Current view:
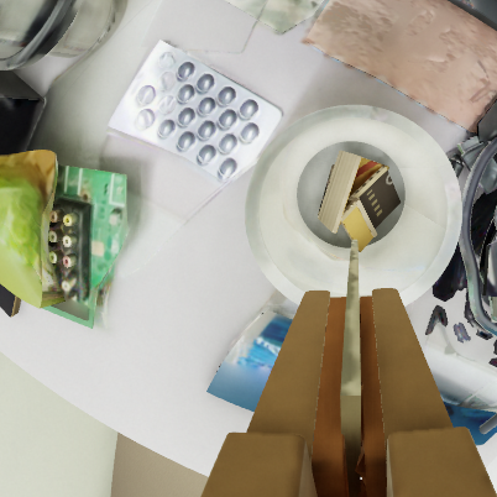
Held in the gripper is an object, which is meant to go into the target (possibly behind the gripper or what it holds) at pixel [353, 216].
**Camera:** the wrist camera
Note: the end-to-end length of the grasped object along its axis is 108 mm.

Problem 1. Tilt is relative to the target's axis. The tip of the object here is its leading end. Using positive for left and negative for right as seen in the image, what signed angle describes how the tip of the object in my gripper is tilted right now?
-2°

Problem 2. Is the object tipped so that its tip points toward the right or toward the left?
Its tip points toward the right.

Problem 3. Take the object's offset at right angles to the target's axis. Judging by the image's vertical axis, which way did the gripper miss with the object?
Down

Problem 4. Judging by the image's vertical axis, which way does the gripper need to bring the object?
Up
